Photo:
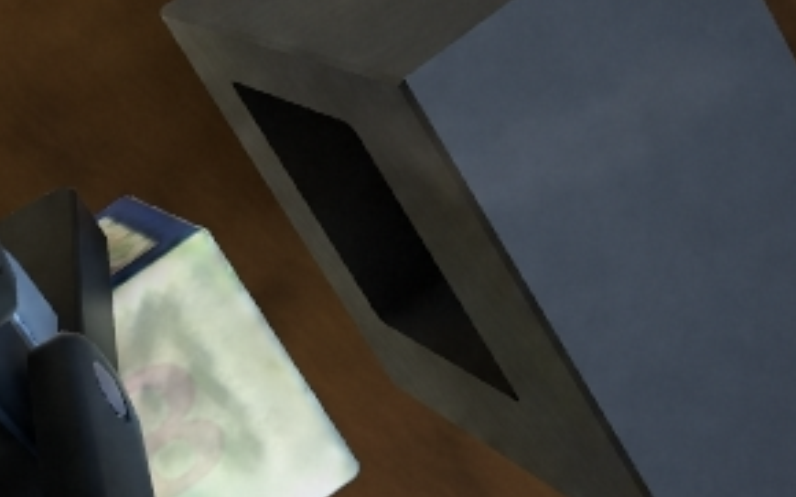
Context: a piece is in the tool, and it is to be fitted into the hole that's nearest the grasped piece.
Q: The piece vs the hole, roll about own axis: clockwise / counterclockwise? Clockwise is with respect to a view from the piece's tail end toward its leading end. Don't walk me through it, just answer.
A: Counterclockwise

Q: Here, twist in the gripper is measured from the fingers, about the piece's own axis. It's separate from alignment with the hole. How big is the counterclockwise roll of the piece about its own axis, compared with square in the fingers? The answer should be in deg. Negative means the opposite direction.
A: 9

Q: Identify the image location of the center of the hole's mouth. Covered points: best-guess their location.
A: [367, 232]

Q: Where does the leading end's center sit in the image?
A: [240, 323]

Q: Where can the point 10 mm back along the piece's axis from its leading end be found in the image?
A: [162, 379]

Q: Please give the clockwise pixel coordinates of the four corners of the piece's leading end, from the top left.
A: [127, 190], [206, 224], [367, 473], [268, 406]

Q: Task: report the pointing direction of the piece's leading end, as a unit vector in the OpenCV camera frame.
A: [0.81, -0.57, 0.13]

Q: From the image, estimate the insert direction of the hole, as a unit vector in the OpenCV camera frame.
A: [0.81, -0.58, 0.12]

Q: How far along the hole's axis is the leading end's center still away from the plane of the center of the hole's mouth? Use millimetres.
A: 17 mm

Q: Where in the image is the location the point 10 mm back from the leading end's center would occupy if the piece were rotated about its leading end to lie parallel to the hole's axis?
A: [163, 380]

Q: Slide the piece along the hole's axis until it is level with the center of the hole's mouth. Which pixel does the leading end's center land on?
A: [372, 226]

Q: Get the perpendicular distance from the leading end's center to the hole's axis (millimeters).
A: 4 mm
